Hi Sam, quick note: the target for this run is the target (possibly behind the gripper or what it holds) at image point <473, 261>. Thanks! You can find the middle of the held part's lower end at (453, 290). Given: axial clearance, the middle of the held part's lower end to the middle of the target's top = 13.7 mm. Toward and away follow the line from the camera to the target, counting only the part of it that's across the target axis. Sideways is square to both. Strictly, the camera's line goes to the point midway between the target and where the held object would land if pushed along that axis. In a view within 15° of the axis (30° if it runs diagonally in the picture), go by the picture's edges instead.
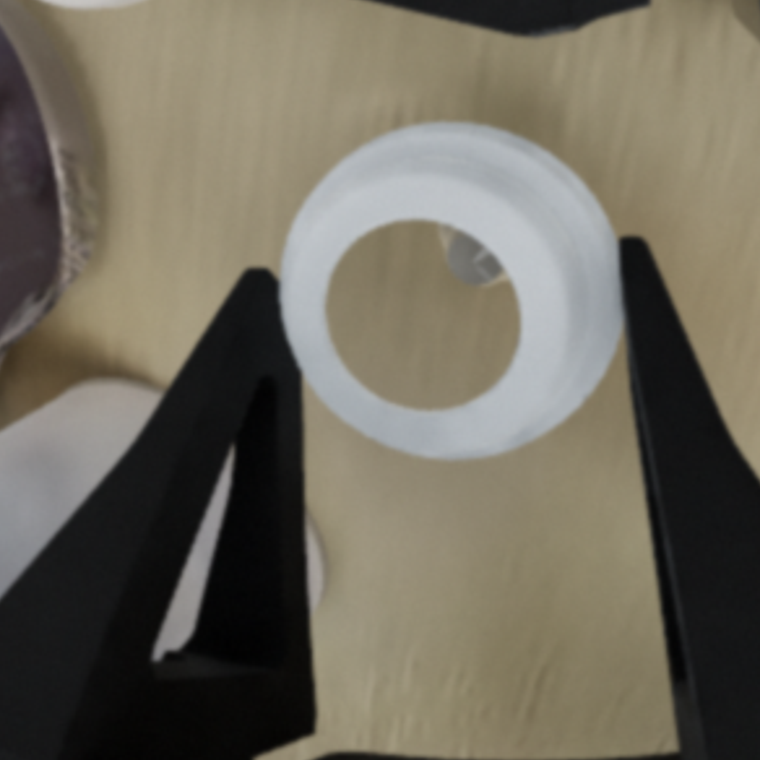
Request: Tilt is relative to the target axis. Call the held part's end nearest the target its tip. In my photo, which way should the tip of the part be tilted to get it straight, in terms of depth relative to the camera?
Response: Toward the camera

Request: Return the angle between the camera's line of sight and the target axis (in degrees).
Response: 24°

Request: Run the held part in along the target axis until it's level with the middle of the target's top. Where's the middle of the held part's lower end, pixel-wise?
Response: (472, 259)
